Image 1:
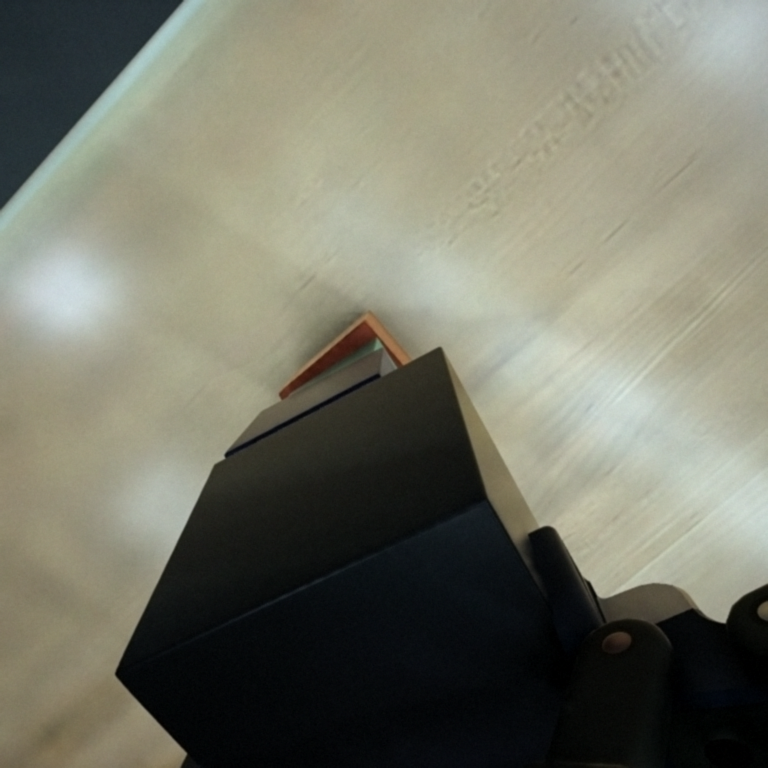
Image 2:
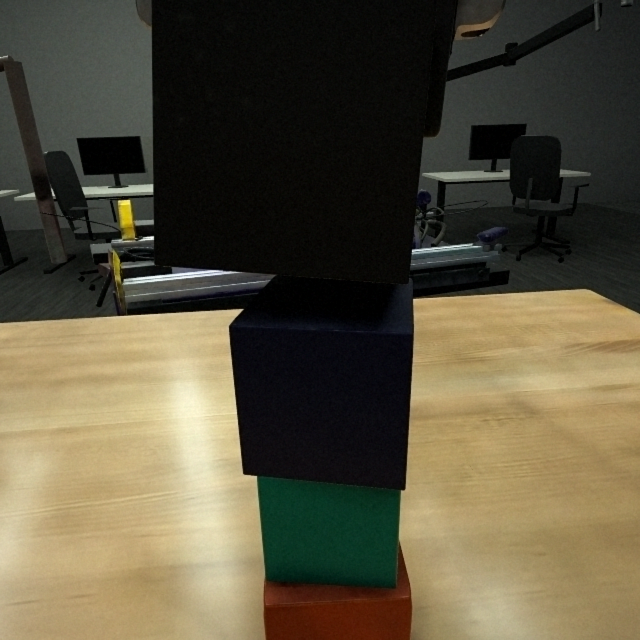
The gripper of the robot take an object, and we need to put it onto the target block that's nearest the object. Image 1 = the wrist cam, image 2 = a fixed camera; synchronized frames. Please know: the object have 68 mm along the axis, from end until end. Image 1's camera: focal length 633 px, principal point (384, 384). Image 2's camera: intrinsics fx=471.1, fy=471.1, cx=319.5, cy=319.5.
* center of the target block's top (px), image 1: (343, 490)
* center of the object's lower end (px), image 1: (386, 504)
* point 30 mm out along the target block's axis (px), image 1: (332, 536)
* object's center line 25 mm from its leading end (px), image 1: (388, 564)
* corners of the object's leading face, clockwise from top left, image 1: (213, 463), (440, 344), (548, 543), (341, 636)
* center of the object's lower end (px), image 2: (301, 264)
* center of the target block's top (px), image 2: (331, 298)
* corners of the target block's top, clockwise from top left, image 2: (274, 274), (413, 277), (415, 333), (225, 325)
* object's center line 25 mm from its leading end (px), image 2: (305, 183)
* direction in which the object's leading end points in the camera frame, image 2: [-0.06, 0.98, 0.21]
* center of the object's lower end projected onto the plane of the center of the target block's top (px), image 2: (302, 290)
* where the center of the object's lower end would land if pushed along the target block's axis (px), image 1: (386, 492)
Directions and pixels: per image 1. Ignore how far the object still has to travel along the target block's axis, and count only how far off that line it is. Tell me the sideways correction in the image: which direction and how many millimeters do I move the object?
Left, 12.2 mm
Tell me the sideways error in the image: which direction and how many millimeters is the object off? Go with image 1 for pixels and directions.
Right, 12.2 mm
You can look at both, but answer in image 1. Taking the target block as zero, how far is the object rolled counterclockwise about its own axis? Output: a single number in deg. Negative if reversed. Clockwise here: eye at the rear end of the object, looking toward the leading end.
0.7
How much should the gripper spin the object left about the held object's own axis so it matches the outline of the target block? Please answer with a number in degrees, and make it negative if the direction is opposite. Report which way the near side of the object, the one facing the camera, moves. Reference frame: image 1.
-0.7
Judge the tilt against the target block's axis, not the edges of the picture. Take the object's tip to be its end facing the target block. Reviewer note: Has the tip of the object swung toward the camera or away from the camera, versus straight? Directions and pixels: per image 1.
The tip has swung 10.0° toward the camera.
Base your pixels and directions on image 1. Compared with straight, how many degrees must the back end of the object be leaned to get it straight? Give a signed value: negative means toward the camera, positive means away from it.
-10.0°
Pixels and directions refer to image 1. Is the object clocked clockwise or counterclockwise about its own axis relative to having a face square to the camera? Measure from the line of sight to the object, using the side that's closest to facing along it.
counterclockwise
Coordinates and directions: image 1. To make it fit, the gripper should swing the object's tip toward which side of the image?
Right
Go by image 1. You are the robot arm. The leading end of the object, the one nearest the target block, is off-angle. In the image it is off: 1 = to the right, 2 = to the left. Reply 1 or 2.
2
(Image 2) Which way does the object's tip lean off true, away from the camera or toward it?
Toward
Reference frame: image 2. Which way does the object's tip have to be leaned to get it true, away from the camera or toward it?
Away
